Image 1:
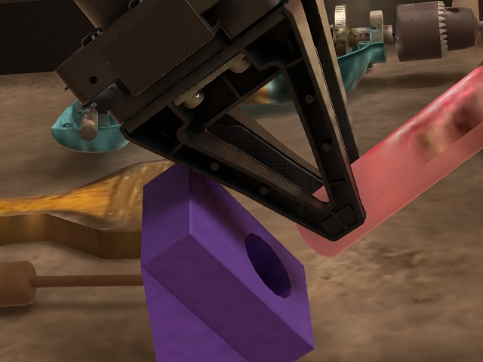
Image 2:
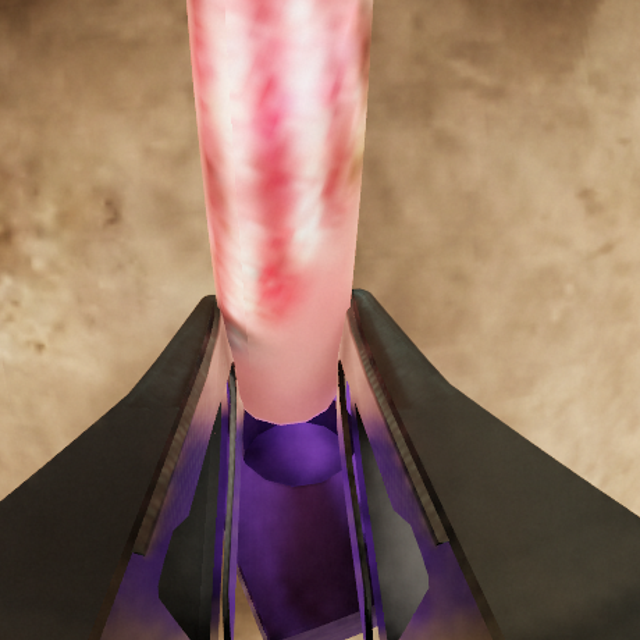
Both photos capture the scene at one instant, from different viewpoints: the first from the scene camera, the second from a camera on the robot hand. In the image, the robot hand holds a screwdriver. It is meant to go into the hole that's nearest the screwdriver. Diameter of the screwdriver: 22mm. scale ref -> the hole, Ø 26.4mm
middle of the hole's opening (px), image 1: x=268, y=265
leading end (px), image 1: x=311, y=235
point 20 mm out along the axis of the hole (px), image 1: x=314, y=235
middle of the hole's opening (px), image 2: x=297, y=435
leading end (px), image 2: x=285, y=384
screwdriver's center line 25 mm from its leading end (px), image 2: x=284, y=297
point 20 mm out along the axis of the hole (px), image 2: x=296, y=378
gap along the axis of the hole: 18.3 mm
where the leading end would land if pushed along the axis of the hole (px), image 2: x=286, y=436
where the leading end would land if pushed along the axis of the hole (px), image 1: x=269, y=262

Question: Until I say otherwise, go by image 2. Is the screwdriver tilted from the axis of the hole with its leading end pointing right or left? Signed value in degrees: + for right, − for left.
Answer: -1

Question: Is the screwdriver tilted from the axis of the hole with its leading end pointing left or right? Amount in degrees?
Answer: 1° left

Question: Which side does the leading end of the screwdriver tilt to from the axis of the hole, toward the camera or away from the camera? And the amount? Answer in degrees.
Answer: 4° away

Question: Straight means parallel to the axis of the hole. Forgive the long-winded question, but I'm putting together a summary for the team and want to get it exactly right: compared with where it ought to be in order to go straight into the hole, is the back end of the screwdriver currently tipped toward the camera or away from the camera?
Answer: Toward

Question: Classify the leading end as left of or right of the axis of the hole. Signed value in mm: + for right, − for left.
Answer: -2.3

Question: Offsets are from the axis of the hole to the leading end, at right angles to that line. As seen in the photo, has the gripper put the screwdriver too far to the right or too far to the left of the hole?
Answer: It has put it too far to the left.

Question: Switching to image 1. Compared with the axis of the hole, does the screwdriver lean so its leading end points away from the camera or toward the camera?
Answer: away

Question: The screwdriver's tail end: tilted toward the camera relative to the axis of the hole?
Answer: yes
